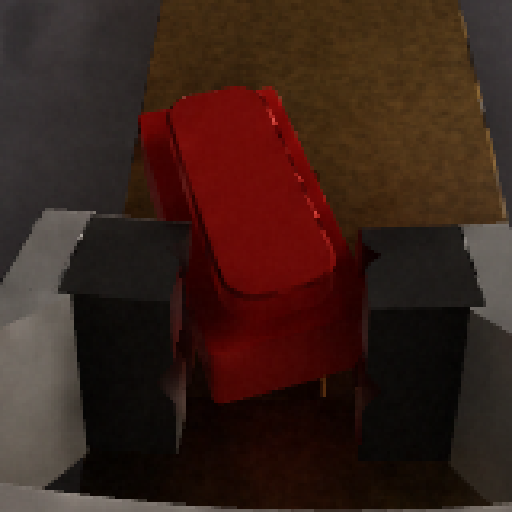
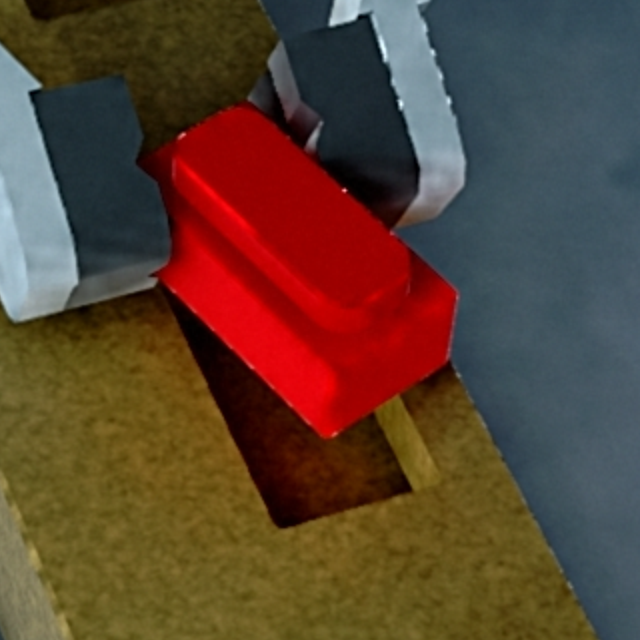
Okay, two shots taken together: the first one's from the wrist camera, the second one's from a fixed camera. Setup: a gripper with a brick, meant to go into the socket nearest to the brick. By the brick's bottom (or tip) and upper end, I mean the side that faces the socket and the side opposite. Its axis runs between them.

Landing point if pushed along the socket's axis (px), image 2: (277, 350)
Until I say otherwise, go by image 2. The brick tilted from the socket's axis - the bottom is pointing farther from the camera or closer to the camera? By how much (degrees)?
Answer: Closer, 1°
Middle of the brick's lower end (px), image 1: (248, 262)
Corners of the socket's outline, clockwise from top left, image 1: (182, 168), (319, 170), (325, 400), (157, 395)
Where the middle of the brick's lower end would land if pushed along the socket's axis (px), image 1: (250, 302)
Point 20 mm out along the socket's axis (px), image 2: (312, 249)
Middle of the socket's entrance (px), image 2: (297, 378)
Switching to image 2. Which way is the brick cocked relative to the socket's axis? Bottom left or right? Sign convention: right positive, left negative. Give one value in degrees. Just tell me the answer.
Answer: 0
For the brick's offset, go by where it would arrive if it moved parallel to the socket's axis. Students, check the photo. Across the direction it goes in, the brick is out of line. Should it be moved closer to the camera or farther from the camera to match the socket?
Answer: Closer
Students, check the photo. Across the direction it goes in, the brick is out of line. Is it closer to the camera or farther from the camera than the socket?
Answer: Farther
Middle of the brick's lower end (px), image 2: (282, 298)
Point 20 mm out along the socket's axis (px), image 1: (240, 165)
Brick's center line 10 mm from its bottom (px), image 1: (245, 206)
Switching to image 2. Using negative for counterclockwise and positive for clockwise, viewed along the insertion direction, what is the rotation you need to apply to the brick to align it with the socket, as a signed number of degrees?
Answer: +19°
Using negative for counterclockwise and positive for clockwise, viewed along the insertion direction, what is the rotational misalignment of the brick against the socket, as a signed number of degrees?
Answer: -19°
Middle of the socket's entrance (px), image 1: (246, 275)
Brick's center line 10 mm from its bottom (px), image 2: (289, 232)
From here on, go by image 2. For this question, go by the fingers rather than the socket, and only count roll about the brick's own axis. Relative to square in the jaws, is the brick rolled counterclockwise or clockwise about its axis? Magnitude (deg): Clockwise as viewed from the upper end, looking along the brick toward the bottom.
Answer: Counterclockwise, 20°
